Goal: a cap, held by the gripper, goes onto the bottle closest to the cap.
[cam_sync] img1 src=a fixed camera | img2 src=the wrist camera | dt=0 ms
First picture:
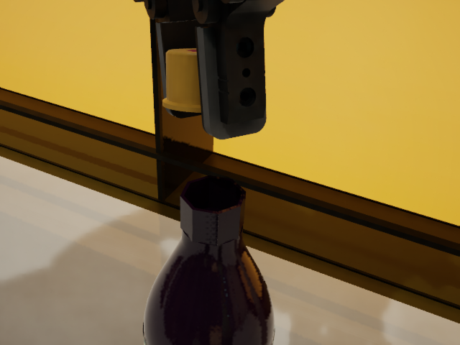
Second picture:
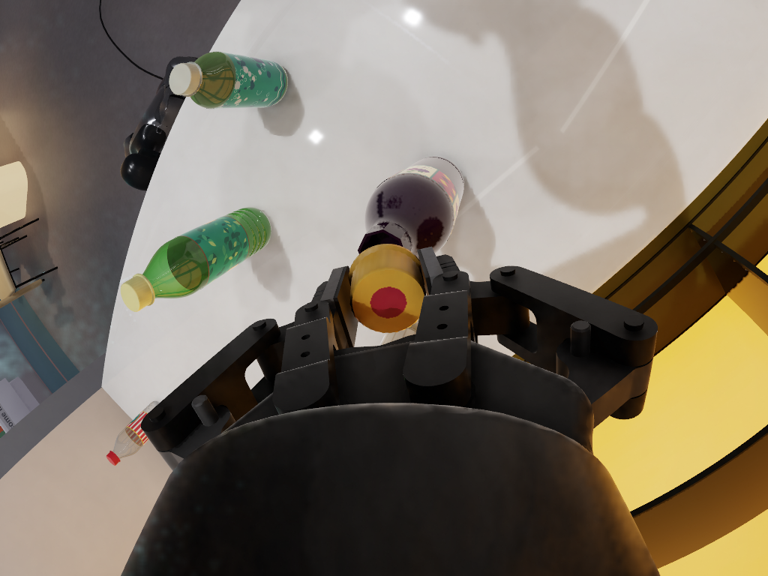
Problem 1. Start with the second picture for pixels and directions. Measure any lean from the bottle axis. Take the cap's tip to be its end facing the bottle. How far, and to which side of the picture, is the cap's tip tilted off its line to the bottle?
17° to the left
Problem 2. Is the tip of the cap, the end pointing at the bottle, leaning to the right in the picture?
No
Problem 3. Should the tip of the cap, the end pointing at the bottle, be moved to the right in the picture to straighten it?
Yes
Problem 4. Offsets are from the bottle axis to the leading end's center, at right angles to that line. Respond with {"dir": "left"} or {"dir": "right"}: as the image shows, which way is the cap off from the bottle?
{"dir": "right"}
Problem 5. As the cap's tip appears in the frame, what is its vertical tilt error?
Tip tilted up
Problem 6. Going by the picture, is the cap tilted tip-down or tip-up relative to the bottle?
tip-up
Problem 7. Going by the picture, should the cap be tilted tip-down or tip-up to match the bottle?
tip-down
